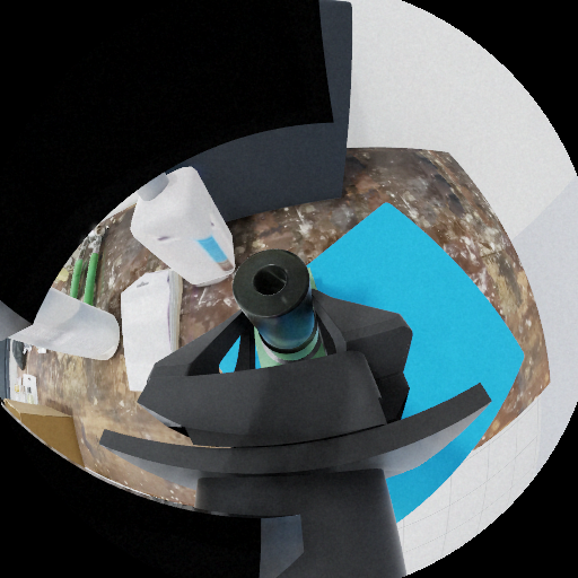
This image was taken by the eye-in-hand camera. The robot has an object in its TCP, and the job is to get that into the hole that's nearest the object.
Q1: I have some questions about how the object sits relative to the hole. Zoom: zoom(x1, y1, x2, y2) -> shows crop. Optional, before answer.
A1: zoom(230, 280, 350, 400)
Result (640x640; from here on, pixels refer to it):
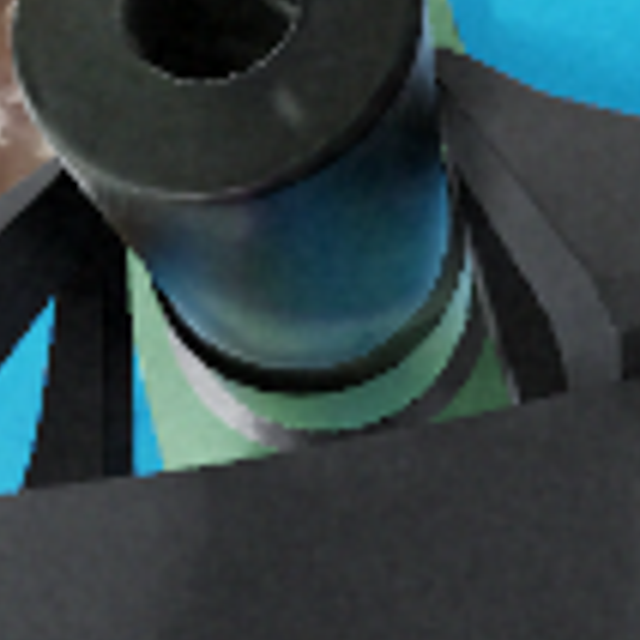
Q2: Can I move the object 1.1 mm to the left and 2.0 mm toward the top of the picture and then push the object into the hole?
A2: Not yet. Swing the object's top 2° to the right and 10° toward the bottom of the picture, pivoting on its bottom. Then make that move, and guide it straight in.
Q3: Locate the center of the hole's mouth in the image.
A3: [325, 287]
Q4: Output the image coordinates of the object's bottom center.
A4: [325, 287]
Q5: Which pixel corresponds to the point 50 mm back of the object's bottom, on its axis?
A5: [269, 144]
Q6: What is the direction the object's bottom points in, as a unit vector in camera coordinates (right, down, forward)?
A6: [0.13, 0.51, 0.85]
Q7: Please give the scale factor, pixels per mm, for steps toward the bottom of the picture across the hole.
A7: 6.1
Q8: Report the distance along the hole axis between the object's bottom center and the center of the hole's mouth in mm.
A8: Hard to tell when looking along the axis: roughly 10 to 29 mm. A side view would settle it.
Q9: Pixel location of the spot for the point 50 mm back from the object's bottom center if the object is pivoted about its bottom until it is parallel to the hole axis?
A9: [286, 220]
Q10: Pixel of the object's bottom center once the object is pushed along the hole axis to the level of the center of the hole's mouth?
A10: [331, 298]
